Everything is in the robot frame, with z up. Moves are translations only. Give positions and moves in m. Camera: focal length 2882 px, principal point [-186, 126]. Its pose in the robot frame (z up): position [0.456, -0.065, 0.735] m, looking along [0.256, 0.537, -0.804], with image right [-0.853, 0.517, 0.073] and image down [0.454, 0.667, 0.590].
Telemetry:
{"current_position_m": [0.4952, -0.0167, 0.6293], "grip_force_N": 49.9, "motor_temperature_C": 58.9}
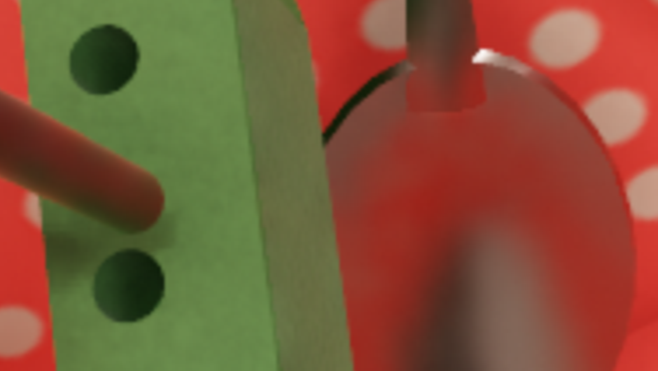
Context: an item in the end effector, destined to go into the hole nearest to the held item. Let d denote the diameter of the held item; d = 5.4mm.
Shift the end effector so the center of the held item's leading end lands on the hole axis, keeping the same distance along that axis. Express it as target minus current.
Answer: [0.0057, 0.0007, 0.0011]
